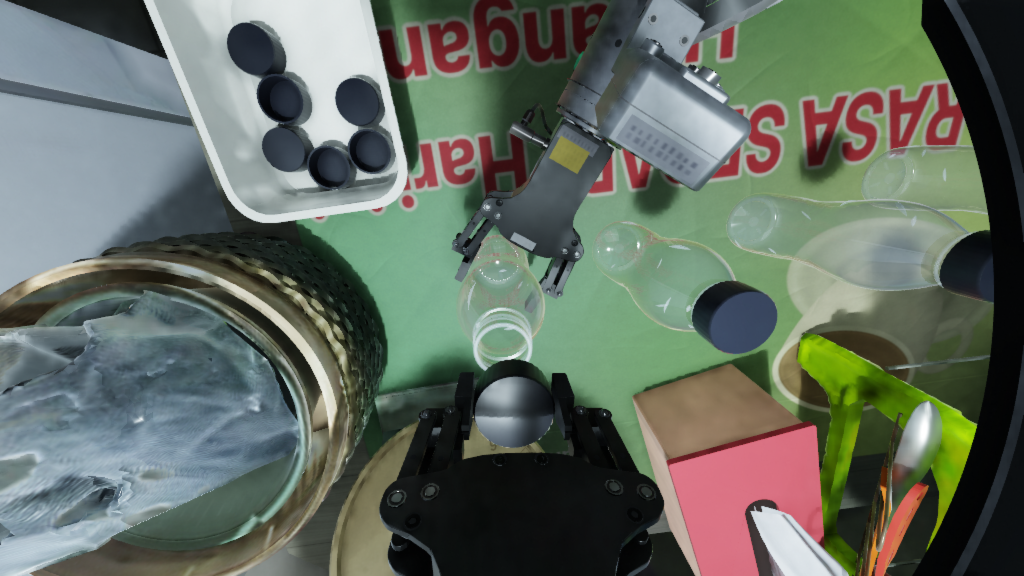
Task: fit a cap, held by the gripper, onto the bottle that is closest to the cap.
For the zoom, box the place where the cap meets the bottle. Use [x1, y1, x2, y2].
[410, 290, 590, 470]
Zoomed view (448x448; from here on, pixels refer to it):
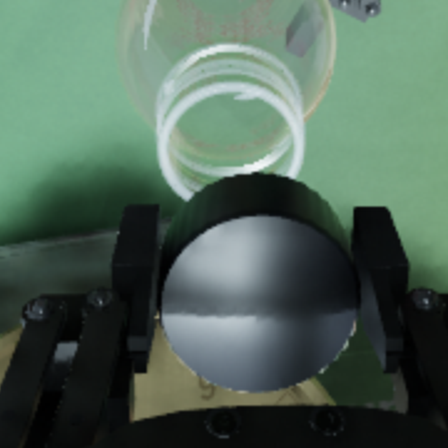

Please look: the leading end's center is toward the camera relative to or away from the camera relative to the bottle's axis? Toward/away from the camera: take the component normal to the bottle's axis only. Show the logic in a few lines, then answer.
Leading end at (255, 259), bottle at (231, 151)
Gap along the axis ≈ 16.6 mm
Pushed straight on, it lands at (251, 216)
Its miss has a component of 65.7 px away from the camera
Scale that way ≈ 3.83 px/mm
Offset = 65.7 / 3.83 = 17.2 mm
Answer: Away

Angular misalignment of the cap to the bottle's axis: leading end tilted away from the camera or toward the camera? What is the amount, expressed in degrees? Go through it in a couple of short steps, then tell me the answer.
Leading end at (255, 259)
10 mm back along its center line: (257, 284)
If it were straight, that would be at (257, 289)
The difference has a component of 4.4 px toward the camera
At about 4.14 px/mm, that's 4.4 / 4.14 = 1.1 mm
Its rear end leans asin(1.1 / 10) = 6° that way, so its leading end points away from the camera
Answer: Away, 6°
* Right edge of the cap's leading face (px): (348, 251)
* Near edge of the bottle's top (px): (226, 83)
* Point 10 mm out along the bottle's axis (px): (232, 174)
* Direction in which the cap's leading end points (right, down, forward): [-0.05, -0.21, 0.98]
